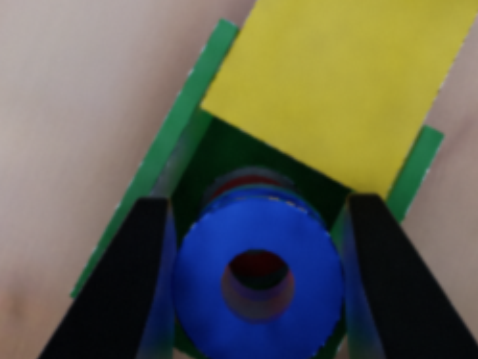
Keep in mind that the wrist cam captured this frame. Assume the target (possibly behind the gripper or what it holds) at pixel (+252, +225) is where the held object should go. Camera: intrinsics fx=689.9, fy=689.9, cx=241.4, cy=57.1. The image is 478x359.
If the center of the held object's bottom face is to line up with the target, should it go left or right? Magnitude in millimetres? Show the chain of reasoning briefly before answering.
Leading end at (259, 258), target at (252, 225)
Gap along the axis ≈ 17.7 mm
Pushed straight on, it lands at (259, 240)
Its miss has a component of 7.4 px right
Scale that way ≈ 6.25 px/mm
Offset = 7.4 / 6.25 = 1.2 mm
Answer: 1.2 mm left
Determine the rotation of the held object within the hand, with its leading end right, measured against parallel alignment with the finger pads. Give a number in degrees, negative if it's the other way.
1
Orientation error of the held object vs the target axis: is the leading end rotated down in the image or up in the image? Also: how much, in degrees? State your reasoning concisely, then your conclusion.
Leading end at (259, 258)
10 mm back along its center line: (258, 277)
If it were straight, that would be at (259, 271)
The difference has a component of 5.7 px down in the image
At about 8.6 px/mm, that's 5.7 / 8.6 = 0.7 mm
Its back end leans asin(0.7 / 10) = 4° that way, so its leading end points up in the image
Answer: 4 deg up
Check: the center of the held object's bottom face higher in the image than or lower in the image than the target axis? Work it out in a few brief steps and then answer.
Leading end at (259, 258), target at (252, 225)
Gap along the axis ≈ 17.7 mm
Pushed straight on, it lands at (259, 240)
Its miss has a component of 14.5 px down in the image
Scale that way ≈ 6.4 px/mm
Offset = 14.5 / 6.4 = 2.3 mm
Answer: Lower
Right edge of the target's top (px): (312, 225)
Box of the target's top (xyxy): [193, 165, 312, 286]
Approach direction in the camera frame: [0.03, 0.13, 0.99]
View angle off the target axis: 7 deg
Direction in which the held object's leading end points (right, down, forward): [0.04, 0.06, 1.00]
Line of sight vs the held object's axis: 13 deg
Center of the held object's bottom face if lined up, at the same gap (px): (250, 240)
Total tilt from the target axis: 4 deg
